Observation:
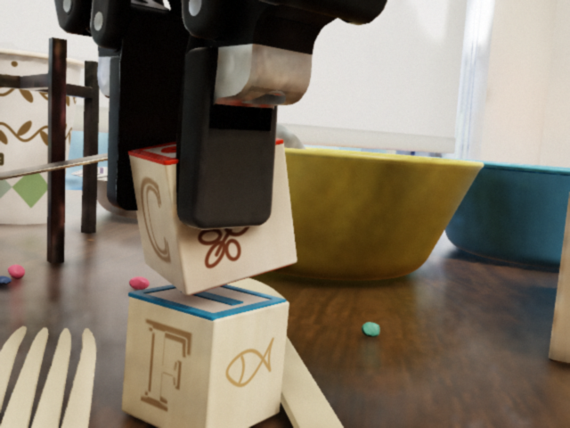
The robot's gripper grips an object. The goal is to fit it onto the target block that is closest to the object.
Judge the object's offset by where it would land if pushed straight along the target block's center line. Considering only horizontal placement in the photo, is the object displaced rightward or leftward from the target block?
It's displaced rightward.
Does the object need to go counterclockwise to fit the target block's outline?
Yes
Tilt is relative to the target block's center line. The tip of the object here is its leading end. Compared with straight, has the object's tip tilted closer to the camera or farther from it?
Farther from the camera.
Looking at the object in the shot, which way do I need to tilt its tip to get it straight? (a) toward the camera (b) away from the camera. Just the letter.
a
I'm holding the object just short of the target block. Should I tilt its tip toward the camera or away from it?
Toward the camera.
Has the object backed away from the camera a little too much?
Yes
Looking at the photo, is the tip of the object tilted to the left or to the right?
To the right.
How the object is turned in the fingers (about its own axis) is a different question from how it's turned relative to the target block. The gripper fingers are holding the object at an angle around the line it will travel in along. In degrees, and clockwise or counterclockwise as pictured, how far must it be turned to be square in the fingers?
11.3 degrees, counterclockwise
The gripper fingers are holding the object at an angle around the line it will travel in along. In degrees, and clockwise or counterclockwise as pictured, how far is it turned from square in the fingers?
11.3 degrees, clockwise
